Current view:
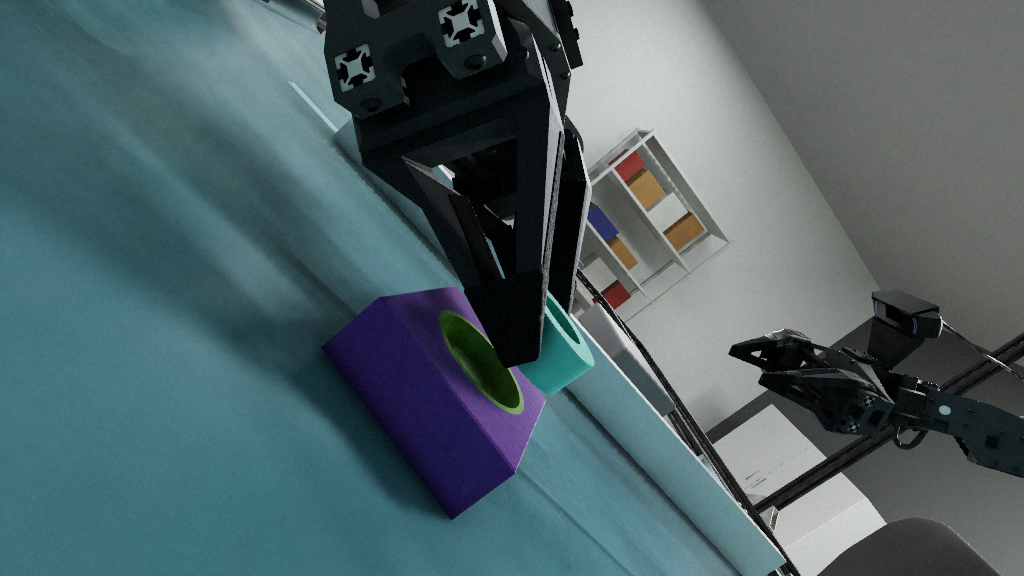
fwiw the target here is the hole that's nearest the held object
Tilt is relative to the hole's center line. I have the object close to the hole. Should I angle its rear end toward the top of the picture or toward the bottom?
Top

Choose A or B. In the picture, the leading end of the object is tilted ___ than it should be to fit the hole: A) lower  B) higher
B

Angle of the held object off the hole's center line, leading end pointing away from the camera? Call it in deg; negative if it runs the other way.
1
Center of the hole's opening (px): (482, 360)
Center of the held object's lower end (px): (520, 346)
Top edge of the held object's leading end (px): (487, 301)
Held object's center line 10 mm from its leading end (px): (541, 331)
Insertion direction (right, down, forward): [-0.76, 0.63, 0.17]
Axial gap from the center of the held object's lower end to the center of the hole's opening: 15.3 mm
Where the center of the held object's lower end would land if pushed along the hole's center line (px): (490, 370)
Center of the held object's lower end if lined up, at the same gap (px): (513, 336)
